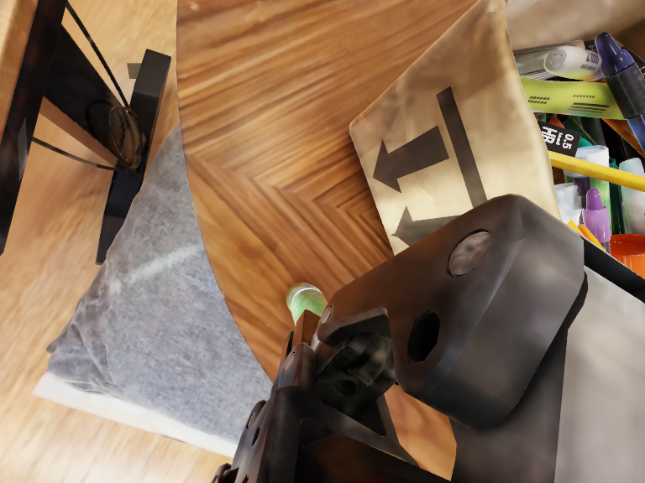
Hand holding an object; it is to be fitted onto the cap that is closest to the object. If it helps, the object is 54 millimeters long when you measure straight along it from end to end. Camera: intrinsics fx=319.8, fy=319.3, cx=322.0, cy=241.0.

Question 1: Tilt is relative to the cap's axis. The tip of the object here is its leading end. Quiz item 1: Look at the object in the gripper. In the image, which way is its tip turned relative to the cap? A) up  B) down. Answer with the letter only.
A
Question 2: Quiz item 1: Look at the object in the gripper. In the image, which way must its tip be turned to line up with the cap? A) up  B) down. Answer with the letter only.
B
